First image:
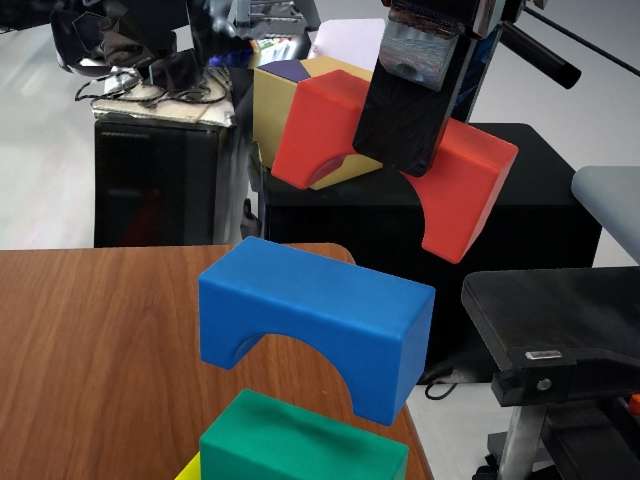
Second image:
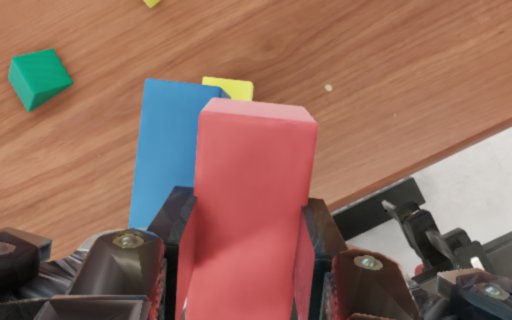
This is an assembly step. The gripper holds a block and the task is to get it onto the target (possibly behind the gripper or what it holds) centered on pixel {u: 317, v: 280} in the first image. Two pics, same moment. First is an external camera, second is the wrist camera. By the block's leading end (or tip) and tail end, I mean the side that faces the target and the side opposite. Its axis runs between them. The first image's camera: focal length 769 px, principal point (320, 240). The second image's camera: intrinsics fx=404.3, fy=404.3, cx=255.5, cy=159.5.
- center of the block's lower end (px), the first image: (377, 204)
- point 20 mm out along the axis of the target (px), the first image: (320, 215)
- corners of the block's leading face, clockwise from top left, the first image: (268, 175), (310, 152), (480, 233), (456, 267)
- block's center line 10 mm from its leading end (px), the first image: (388, 175)
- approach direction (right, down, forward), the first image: [-0.05, 0.88, 0.47]
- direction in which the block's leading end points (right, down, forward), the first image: [-0.30, 0.84, 0.45]
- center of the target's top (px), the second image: (173, 164)
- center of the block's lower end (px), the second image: (248, 192)
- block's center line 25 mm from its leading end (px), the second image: (247, 224)
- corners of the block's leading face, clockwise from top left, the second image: (211, 96), (305, 106), (281, 276), (198, 268)
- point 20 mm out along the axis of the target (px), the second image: (155, 167)
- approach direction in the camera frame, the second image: [0.07, -0.03, 1.00]
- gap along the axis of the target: 12 mm
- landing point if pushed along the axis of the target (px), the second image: (251, 188)
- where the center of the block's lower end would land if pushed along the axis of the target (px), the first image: (373, 241)
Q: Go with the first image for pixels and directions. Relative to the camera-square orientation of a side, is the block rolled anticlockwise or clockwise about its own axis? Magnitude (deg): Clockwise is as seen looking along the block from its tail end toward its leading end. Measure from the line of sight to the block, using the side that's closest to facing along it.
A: clockwise, 12 degrees
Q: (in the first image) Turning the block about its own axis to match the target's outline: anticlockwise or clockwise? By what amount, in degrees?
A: clockwise, 1 degree
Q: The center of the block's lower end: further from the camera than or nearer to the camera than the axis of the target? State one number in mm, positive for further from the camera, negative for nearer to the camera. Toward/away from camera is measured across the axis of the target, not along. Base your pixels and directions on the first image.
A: 26
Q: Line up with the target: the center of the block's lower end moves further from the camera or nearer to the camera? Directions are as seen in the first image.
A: nearer
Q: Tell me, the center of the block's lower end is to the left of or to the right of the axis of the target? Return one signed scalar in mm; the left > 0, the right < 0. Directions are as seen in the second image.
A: -29
